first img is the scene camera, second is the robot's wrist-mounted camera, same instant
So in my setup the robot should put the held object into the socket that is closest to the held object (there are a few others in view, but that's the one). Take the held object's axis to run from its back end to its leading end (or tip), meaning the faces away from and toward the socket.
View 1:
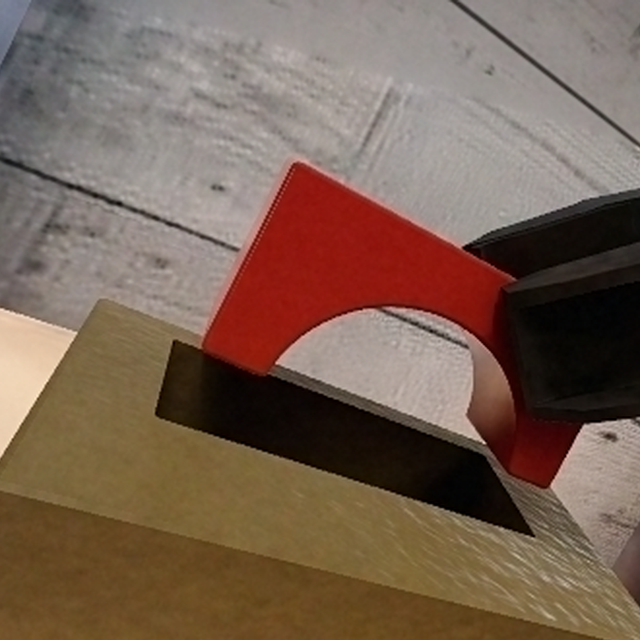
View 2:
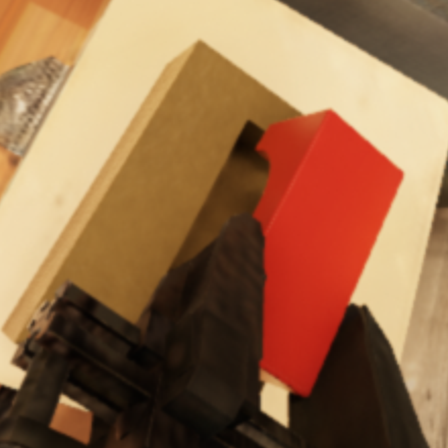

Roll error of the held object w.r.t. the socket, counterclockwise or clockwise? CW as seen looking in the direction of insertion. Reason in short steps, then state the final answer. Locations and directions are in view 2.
Across its leading end, its midline runs from (200, 346) to (303, 152)
Matched to the socket, that would run from (205, 348) to (300, 149)
So it's rolled about 3° clockwise
Final answer: clockwise
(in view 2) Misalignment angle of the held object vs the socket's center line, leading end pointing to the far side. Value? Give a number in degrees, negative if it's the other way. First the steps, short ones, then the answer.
Leading end at (256, 241)
30 mm back along its center line: (320, 244)
If it were straight, that would be at (315, 239)
The difference has a component of 4.9 px to the far side
At about 3.6 px/mm, that's 4.9 / 3.6 = 1.4 mm
Its back end leans asin(1.4 / 30) = 3° that way, so its leading end points to the near side
Final answer: -3
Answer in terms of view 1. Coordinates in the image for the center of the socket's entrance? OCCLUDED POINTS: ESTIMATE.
(358, 440)
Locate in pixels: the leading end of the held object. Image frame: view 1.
(380, 401)
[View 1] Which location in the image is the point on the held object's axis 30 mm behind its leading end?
(461, 249)
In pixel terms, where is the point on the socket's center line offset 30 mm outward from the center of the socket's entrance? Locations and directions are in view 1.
(439, 291)
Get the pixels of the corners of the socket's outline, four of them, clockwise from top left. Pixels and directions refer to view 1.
(173, 338), (484, 454), (537, 538), (153, 416)
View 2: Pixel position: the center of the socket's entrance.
(244, 241)
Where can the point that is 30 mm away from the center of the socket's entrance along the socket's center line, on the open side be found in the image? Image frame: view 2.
(298, 240)
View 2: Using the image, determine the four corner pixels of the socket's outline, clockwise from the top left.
(247, 118), (328, 175), (240, 380), (140, 323)
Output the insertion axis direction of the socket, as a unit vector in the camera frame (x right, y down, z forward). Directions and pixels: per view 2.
[-0.45, 0.24, 0.86]
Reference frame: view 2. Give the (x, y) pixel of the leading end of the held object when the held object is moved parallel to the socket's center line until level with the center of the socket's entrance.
(243, 241)
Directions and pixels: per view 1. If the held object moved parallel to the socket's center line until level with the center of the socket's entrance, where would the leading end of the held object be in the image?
(358, 441)
